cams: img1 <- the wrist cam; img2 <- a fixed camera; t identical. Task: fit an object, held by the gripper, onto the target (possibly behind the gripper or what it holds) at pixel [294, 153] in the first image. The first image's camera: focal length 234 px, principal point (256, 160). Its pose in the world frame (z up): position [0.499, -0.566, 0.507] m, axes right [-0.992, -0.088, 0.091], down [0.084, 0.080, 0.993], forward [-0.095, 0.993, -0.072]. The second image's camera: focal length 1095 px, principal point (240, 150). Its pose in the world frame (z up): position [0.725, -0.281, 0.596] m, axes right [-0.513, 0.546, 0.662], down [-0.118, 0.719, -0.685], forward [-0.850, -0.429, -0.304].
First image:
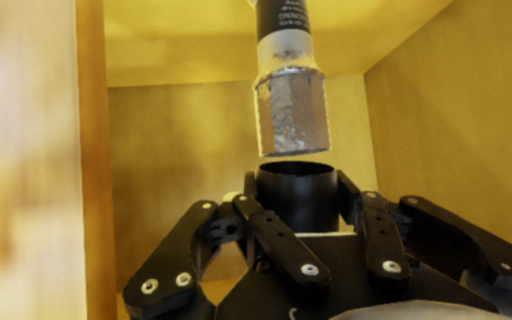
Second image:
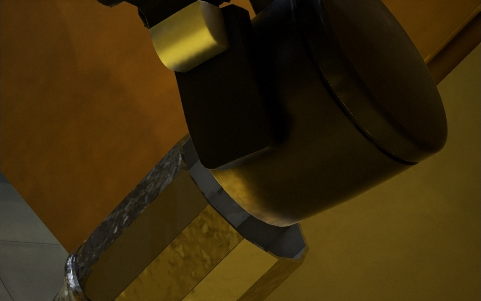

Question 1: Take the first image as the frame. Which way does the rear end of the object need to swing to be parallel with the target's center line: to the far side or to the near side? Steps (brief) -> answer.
If it were straight, the object would be seen about 88° from end-on
It's seen about 102° from end-on
Its rear end leans 102 - 88 = 14° to the far side, so its leading end points to the near side
So: Near side

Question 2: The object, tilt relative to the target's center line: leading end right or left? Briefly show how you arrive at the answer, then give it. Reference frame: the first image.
Leading end at (295, 166)
30 mm back along its center line: (294, 209)
If it were straight, that would be at (300, 212)
The difference has a component of 5.2 px left
At about 1.52 px/mm, that's 5.2 / 1.52 = 3.4 mm
Its rear end leans asin(3.4 / 30) = 7° that way, so its leading end points right
So: Right

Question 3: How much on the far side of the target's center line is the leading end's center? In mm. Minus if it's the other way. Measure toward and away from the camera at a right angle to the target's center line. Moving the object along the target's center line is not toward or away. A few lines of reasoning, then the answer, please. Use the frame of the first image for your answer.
The first image: leading end at (295, 166), target at (294, 153)
The second image: leading end at (244, 148), target at (245, 196)
Let g be the gap along the axis, d the offset away from the first image's camera, and s the offset to the right in the first image
s ≈ -0.5 mm
In the first image it looks 8.8 mm out along the axis: 1.0 g + 0.08 d = 8.8
In the second image it looks -9.9 mm across the axis (right is positive): 0.99 d + 0.17 s = -9.9
Solving: g = 9.6 mm, d = -9.9 mm
So: -9.9
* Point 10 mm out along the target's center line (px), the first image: (296, 167)
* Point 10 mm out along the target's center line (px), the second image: (268, 173)
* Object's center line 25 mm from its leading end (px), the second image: (312, 103)
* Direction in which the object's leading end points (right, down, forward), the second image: [-0.75, 0.49, 0.45]
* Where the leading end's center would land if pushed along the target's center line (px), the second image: (222, 171)
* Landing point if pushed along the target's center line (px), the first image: (294, 152)
